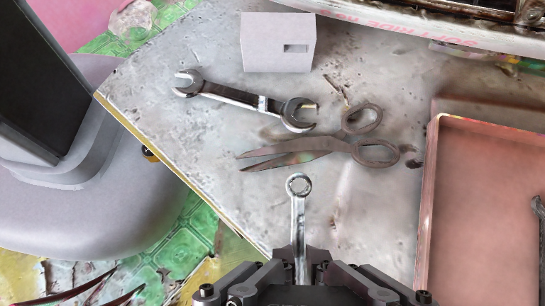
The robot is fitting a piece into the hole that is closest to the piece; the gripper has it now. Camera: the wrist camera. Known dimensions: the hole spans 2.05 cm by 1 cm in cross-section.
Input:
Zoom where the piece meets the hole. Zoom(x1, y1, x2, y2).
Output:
zoom(140, 0, 440, 300)
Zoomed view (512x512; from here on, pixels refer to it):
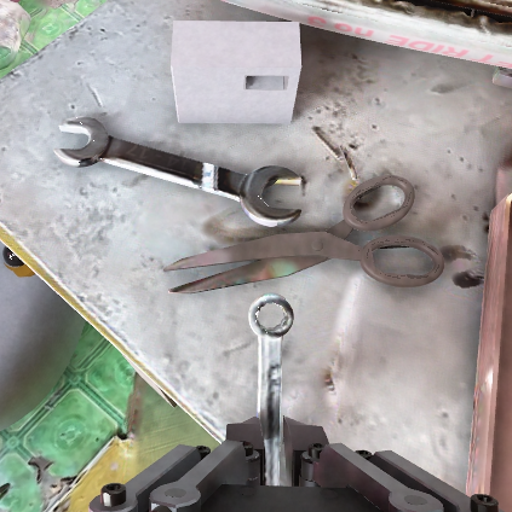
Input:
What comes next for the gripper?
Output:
Swing the piece's tail end 26° closer to the camera, pivoting on its leading end. Move the piece 13 mm farther from the camera. Then guide it straight in.
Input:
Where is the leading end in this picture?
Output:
(271, 293)
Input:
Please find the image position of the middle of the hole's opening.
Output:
(265, 82)
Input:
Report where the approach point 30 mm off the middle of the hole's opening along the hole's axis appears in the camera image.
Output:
(267, 131)
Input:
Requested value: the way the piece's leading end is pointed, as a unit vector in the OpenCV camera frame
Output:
[-0.01, -1.00, -0.08]
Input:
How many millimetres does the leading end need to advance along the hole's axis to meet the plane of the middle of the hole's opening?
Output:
118 mm
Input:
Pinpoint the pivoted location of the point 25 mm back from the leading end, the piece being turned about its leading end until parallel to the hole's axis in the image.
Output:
(272, 355)
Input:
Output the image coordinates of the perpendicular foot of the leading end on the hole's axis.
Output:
(271, 303)
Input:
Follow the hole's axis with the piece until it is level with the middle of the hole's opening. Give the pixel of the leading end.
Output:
(265, 63)
